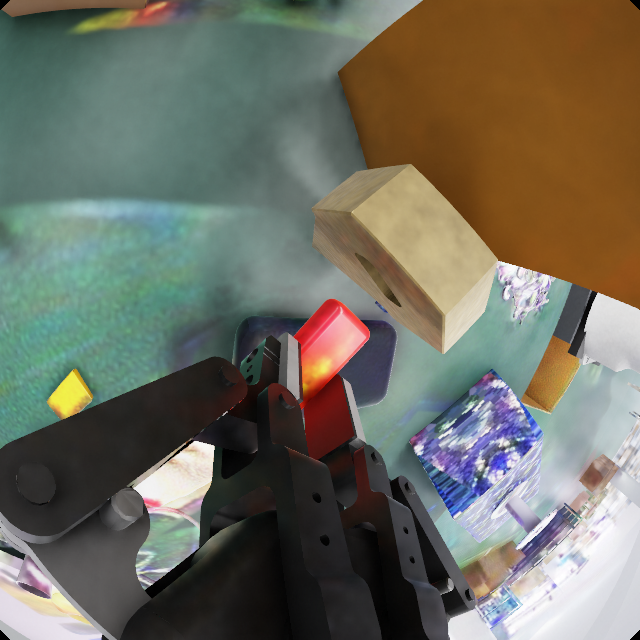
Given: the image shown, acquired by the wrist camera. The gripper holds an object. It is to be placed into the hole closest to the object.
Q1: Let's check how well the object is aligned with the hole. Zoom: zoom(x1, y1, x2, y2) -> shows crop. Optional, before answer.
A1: zoom(240, 220, 410, 390)
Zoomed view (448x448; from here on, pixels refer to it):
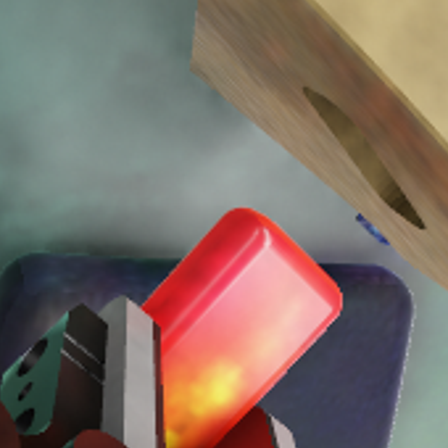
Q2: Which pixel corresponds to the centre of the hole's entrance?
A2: [365, 159]
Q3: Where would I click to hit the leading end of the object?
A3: [300, 247]
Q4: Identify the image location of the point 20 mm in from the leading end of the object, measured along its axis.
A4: [214, 341]
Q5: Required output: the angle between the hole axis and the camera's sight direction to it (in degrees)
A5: 77.7
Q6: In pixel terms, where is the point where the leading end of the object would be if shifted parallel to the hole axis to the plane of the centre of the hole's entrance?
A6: [381, 173]
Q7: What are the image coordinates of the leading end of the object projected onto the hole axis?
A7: [285, 233]
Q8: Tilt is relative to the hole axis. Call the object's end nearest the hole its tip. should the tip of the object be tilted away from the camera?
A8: yes
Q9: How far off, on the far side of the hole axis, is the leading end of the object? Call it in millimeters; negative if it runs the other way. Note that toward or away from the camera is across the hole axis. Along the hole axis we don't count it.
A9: -2
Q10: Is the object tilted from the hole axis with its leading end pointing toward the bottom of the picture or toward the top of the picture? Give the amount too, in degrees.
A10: 5.4° up
